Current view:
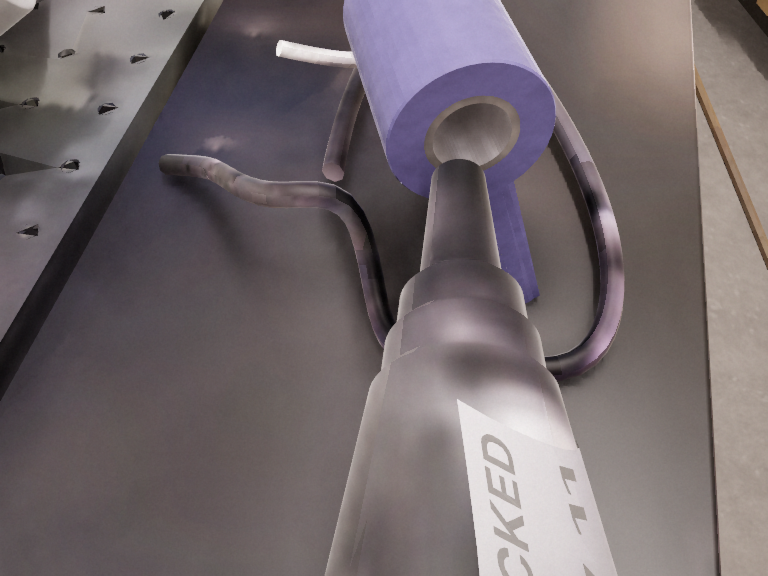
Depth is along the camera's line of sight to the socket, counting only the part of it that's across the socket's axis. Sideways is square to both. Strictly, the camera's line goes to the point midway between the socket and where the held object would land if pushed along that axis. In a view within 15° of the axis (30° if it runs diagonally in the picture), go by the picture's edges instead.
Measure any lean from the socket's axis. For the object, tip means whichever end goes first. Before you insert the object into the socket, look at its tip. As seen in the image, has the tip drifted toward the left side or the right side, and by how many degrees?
The right side, 13.4 degrees
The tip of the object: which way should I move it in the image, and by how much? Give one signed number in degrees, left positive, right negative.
13.4°
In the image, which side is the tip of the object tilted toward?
Right
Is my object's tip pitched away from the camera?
Yes.
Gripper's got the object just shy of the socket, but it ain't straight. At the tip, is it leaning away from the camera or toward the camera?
Away
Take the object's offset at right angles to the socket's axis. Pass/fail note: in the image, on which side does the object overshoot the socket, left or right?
Left
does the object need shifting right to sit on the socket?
yes
